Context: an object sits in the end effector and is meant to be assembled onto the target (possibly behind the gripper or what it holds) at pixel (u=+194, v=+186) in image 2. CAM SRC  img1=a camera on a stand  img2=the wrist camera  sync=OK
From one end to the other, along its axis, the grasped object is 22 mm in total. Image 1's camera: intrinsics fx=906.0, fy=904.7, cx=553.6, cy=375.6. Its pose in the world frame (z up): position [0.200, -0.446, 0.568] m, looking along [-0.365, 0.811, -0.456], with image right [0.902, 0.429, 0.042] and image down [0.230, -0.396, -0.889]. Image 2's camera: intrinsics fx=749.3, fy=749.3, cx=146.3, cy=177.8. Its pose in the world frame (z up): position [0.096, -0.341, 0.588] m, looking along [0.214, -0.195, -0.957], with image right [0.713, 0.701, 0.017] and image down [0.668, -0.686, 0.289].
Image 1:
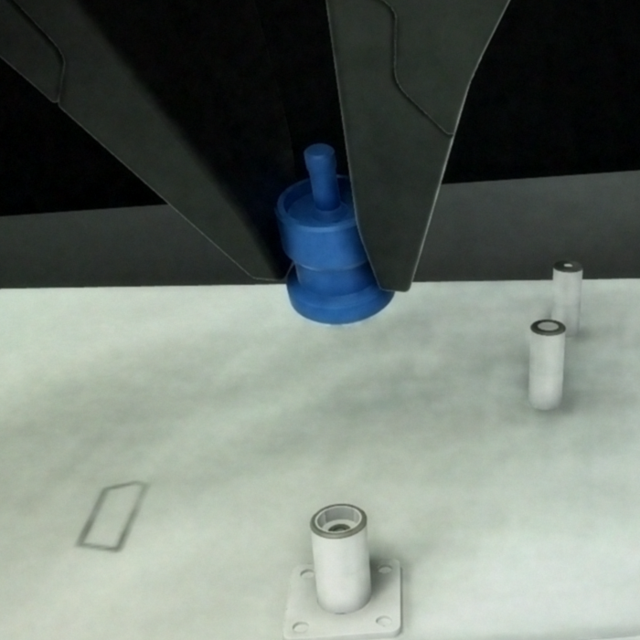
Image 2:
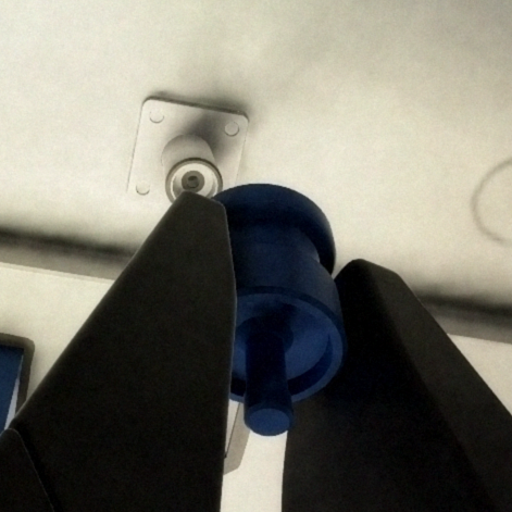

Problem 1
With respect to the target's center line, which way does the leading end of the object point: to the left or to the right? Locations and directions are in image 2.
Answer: Right
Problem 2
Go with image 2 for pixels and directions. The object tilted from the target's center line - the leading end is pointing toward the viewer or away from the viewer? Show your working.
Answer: If it were straight, the object would be seen about 24° from end-on
It's seen about 36° from end-on
Its tail end leans 36 - 24 = 12° away from the viewer, so its leading end points toward the viewer
Answer: Toward
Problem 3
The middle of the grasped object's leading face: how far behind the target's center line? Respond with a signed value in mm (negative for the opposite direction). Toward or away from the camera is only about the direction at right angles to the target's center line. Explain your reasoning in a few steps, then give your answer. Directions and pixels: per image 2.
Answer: Image 2: leading end at x=257, y=242, target at x=194, y=186
Image 1: leading end at x=343, y=293, target at x=338, y=518
Let g be the gap along the axis, d the offset away from image 2's camera, and s the offset to the right in image 2
s ≈ 4.9 mm
In image 2 it looks 7.0 mm out along the axis: 0.31 g + 0.95 d - 0.07 s = 7.0
In image 1 it looks 30.9 mm out along the axis: 0.81 g - 0.53 d + 0.23 s = 30.9
Solving: g = 34.5 mm, d = -3.5 mm
Answer: -3.5
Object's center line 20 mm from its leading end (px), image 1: x=321, y=166
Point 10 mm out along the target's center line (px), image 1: x=333, y=462
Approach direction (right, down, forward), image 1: [-0.04, 0.89, 0.46]
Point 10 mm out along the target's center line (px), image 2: x=200, y=208
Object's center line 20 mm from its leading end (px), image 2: x=267, y=398
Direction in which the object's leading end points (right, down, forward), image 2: [0.09, -0.52, 0.85]
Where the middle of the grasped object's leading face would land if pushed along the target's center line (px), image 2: x=219, y=153
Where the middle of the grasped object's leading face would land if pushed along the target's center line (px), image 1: x=357, y=497
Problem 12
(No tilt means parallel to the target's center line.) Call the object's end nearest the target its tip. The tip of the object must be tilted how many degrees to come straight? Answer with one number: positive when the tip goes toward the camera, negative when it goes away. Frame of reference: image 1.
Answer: +15°
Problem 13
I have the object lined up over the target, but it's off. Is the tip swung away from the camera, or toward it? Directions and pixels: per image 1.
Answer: Away from the camera.
